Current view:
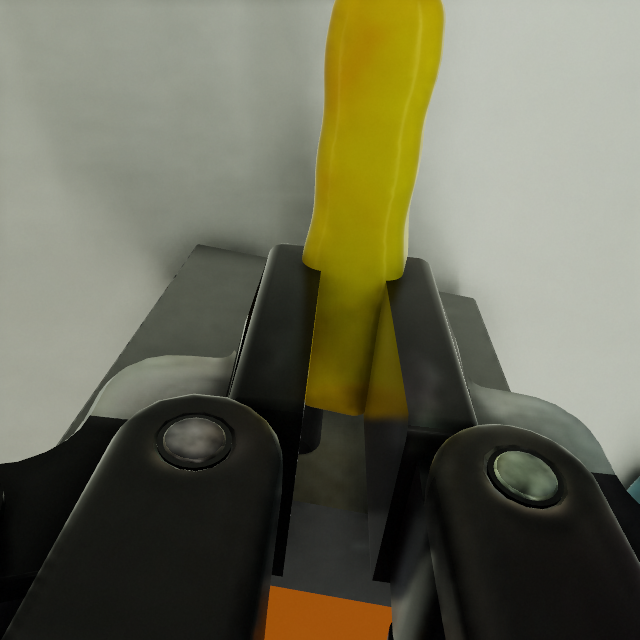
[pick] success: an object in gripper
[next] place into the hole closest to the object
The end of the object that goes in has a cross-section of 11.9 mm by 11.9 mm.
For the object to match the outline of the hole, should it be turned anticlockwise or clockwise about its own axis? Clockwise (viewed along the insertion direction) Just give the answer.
anticlockwise

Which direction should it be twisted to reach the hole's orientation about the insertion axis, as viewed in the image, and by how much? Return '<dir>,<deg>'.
counterclockwise,8.9

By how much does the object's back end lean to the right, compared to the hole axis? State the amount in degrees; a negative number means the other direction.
-4.4

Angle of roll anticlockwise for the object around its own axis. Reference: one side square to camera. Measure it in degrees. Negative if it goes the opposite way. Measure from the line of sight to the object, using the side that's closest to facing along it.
-6.2

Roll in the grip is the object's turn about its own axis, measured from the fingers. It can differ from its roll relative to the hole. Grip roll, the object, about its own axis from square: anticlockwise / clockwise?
clockwise

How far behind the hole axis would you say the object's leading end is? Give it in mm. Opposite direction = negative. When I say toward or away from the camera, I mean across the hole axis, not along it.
1.0

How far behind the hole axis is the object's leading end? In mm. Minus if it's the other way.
1.0

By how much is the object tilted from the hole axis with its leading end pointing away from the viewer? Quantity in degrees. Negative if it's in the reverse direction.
0.0

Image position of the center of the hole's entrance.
(270, 413)

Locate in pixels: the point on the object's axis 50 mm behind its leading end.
(391, 20)

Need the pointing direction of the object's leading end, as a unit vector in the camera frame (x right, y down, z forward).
[-0.11, 0.88, 0.47]

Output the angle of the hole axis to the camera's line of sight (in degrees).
51.9°

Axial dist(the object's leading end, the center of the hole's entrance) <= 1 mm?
no

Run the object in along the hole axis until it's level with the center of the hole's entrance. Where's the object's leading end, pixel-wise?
(329, 422)
